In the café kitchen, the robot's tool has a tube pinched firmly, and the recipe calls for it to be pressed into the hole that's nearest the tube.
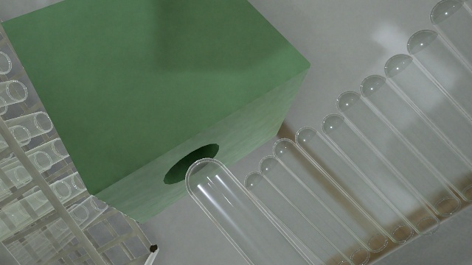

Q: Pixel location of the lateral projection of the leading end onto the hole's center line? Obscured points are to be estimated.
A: (194, 166)
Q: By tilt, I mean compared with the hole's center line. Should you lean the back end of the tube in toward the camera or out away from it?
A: toward
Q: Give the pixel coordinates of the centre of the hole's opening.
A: (192, 164)
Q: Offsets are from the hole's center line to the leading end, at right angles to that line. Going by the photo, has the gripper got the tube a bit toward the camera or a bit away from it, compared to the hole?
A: A bit toward the camera, 2.5 mm.
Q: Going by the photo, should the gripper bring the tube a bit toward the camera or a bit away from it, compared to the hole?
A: A bit away from the camera, 2.5 mm.
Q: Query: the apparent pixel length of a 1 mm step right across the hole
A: 3.8
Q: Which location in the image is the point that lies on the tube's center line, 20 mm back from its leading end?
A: (245, 223)
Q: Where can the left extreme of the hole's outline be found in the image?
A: (164, 183)
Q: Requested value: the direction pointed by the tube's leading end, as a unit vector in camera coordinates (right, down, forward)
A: [-0.68, -0.72, 0.18]
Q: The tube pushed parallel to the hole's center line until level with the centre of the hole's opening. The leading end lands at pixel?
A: (191, 161)
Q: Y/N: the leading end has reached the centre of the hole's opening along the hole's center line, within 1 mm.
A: yes
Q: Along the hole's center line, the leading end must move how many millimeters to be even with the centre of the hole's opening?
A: 0.8 mm
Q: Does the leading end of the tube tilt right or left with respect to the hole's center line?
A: left
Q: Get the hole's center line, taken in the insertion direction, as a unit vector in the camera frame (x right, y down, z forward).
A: [-0.59, -0.75, 0.31]
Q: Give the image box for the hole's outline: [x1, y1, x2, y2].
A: [163, 143, 219, 184]
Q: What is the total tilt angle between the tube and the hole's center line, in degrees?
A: 9.3 degrees
